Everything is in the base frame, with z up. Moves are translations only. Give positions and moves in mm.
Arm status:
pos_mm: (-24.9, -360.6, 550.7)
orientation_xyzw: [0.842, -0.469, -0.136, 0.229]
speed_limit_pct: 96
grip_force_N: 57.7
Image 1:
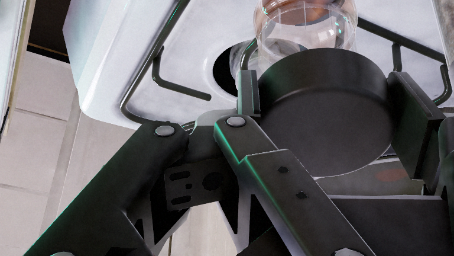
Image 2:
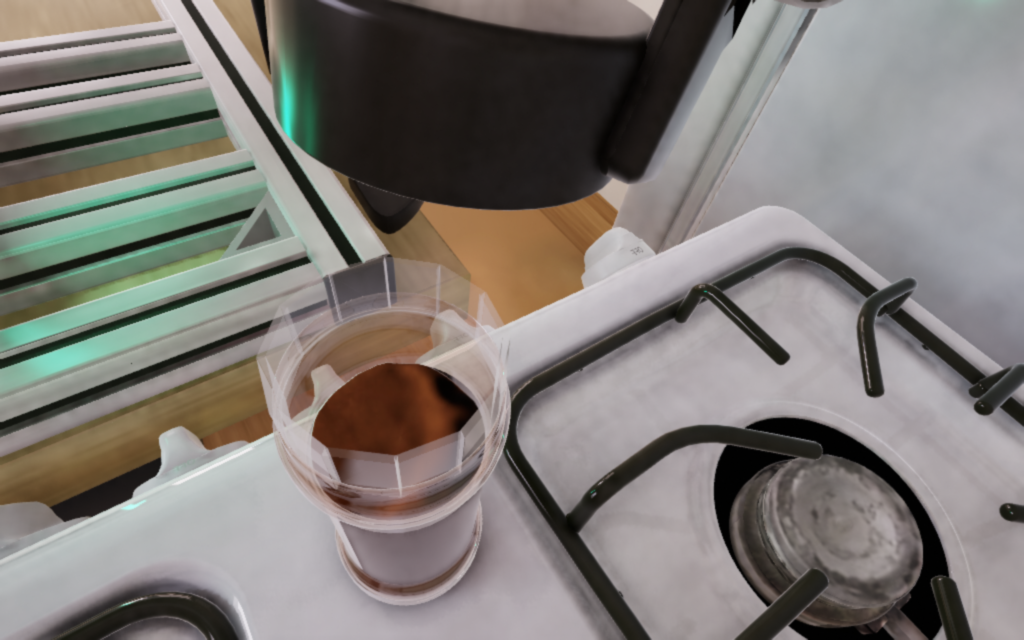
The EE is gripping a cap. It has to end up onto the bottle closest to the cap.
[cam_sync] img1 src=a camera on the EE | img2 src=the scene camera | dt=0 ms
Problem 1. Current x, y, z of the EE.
(-24.9, -360.6, 550.7)
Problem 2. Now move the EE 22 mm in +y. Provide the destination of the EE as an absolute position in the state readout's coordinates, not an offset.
(-24.9, -338.6, 550.7)
